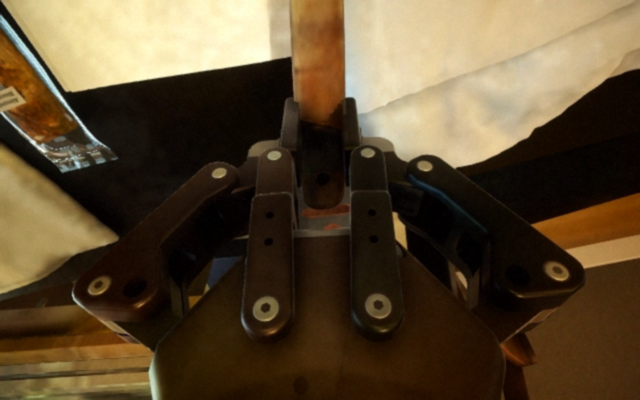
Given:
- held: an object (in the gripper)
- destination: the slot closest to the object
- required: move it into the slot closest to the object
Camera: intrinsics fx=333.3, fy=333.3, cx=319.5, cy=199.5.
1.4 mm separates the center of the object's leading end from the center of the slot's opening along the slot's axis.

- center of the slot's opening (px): (328, 210)
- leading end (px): (323, 205)
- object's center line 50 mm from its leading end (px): (320, 123)
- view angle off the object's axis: 51 deg
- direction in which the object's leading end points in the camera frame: [0.04, 0.78, 0.62]
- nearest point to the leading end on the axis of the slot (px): (328, 208)
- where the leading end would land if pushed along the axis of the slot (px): (323, 207)
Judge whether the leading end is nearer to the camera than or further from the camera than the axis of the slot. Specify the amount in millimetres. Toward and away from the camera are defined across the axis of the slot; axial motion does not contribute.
further, 2 mm
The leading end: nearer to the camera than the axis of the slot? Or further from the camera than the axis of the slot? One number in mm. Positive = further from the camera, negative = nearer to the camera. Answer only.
2
